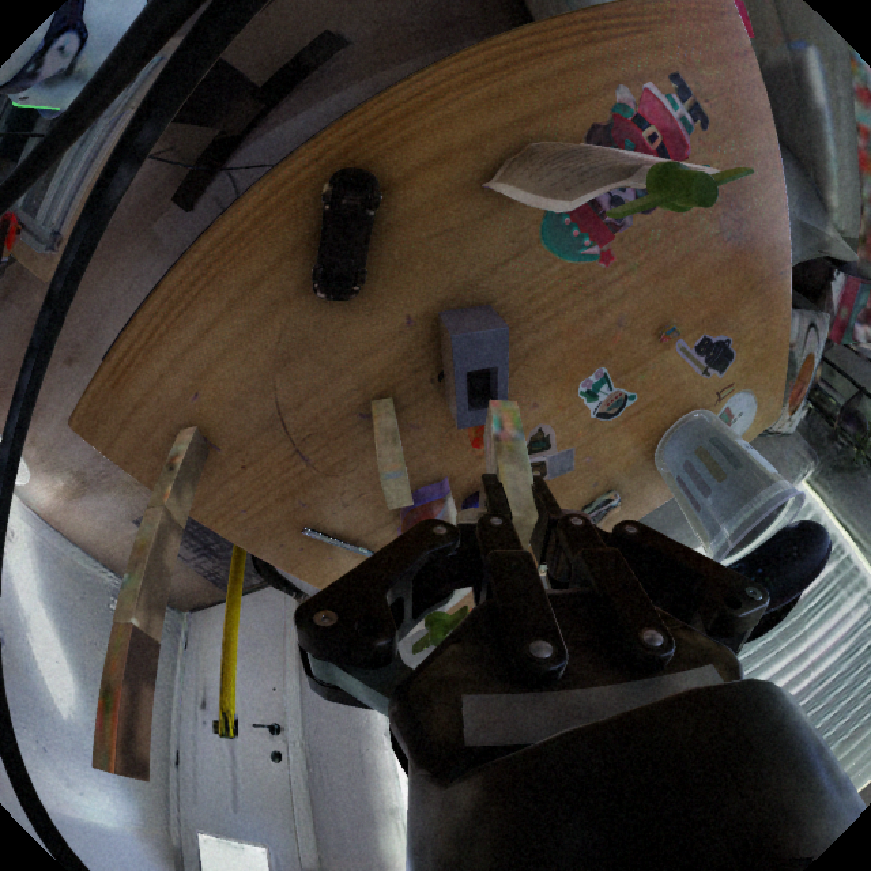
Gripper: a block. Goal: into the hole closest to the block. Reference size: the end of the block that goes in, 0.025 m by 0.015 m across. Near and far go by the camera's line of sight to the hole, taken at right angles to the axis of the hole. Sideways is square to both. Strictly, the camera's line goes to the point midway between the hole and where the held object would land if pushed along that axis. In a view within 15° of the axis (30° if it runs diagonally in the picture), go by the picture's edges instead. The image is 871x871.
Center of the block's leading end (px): [499, 419]
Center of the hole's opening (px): [482, 389]
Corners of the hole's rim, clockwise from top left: [466, 371], [497, 366], [497, 406], [468, 411]
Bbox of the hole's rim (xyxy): [466, 366, 497, 411]
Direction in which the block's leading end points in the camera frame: [0.03, -0.64, 0.77]
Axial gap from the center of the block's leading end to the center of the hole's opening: 31 mm
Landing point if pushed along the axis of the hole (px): [483, 388]
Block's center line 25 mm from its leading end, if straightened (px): [515, 449]

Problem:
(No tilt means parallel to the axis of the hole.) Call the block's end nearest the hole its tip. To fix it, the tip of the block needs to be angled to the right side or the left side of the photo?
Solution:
It needs to be angled to the left side.

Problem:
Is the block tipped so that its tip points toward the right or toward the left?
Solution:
Its tip points toward the right.

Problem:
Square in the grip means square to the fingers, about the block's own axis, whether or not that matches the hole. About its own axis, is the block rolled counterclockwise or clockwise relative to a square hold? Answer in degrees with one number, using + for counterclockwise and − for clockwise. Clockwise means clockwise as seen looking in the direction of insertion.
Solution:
0

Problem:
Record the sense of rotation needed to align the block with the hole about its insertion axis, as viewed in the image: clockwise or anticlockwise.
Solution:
anticlockwise

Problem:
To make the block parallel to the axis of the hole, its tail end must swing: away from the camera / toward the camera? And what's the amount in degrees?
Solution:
Away, 6 deg

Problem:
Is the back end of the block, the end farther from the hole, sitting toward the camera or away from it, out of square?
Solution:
Toward the camera
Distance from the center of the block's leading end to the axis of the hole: 1 mm
